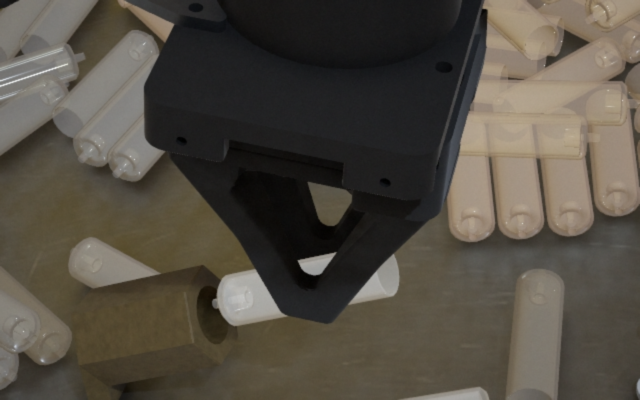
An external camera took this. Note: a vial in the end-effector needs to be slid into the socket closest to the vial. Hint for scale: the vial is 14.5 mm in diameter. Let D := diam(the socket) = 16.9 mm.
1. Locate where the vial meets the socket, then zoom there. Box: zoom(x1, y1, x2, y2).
zoom(140, 240, 300, 400)
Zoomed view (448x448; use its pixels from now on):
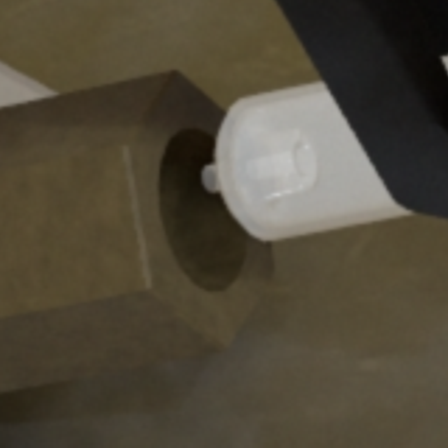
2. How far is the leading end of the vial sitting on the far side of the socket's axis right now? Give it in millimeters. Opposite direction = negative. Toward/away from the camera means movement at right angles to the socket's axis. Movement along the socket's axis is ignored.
-6
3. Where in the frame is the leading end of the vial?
x=209, y=178
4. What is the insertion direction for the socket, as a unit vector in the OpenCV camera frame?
[-0.87, 0.20, 0.45]
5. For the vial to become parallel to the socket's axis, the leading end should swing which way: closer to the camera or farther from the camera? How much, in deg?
0°
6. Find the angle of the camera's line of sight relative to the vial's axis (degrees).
59
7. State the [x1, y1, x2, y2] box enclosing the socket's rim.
[158, 127, 247, 291]
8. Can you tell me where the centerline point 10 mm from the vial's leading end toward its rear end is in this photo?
x=295, y=161
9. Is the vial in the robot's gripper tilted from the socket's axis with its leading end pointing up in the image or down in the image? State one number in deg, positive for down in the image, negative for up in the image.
0
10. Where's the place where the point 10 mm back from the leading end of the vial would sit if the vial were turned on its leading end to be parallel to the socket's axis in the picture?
x=295, y=161
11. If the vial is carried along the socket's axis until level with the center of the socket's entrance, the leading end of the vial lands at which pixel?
x=167, y=187
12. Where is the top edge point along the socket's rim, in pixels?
x=187, y=126
